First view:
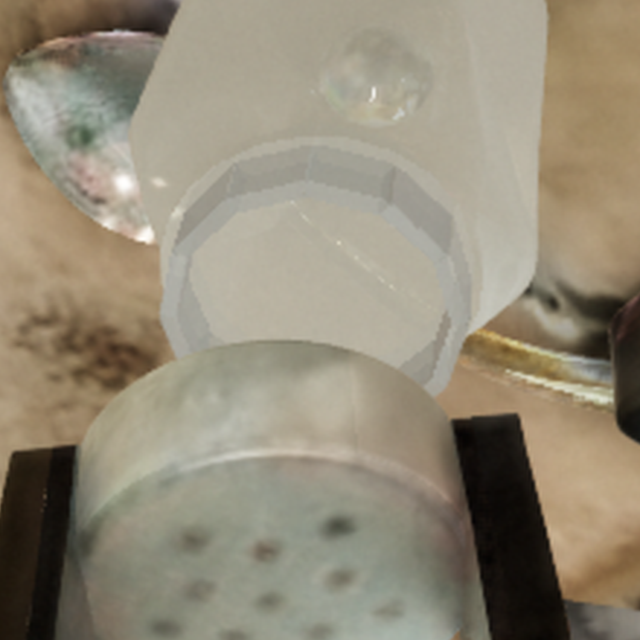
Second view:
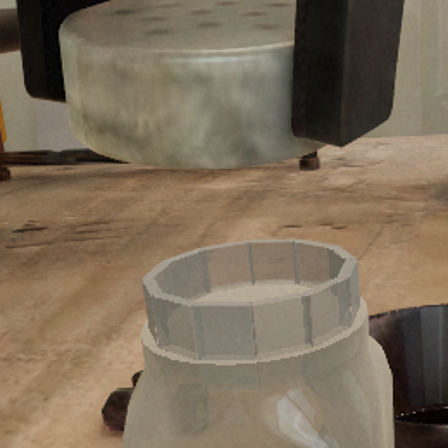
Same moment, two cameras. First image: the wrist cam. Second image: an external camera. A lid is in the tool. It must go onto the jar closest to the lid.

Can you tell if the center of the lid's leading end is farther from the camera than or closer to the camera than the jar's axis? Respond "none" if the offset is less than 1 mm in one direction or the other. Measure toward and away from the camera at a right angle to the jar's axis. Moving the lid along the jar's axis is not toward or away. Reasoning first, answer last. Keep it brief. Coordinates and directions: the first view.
The first view: leading end at [267, 481], jar at [311, 320]
The second view: leading end at [208, 124], jar at [249, 268]
Let g be the gap along the axis, d the offset away from the first view's camera, and s the offset to the right in the first view
s ≈ -1.1 mm
In the first view it looks 17.3 mm out along the axis: 0.57 g + 0.82 d = 17.3
In the second view it looks 22.1 mm out along the axis: 0.95 g - 0.22 d - 0.21 s = 22.1
Solving: g = 24.0 mm, d = 4.4 mm
So: Farther
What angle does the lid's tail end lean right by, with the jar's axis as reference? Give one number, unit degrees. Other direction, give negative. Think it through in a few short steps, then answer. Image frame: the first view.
Leading end at [267, 481]
10 mm back along its center line: [270, 551]
If it were straight, that would be at [254, 545]
The difference has a component of 17.1 px right
At about 9.94 px/mm, that's 17.1 / 9.94 = 1.7 mm
Its tail end leans asin(1.7 / 10) = 10° that way, so its leading end points left
So: 10
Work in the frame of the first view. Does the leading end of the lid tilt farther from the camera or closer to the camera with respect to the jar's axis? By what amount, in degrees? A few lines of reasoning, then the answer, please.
Leading end at [267, 481]
10 mm back along its center line: [270, 551]
If it were straight, that would be at [254, 545]
The difference has a component of 4.6 px farther from the camera
At about 7.28 px/mm, that's 4.6 / 7.28 = 0.6 mm
Its tail end leans asin(0.6 / 10) = 3° that way, so its leading end points closer to the camera
So: Closer, 3°
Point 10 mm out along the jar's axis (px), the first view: [300, 372]
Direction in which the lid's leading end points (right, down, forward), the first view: [0.00, -0.74, 0.68]
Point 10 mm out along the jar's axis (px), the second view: [243, 208]
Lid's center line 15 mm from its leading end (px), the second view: [205, 20]
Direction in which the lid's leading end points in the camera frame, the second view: [-0.01, 0.85, 0.53]
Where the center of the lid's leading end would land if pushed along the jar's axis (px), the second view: [225, 275]
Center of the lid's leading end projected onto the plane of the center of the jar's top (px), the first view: [295, 350]
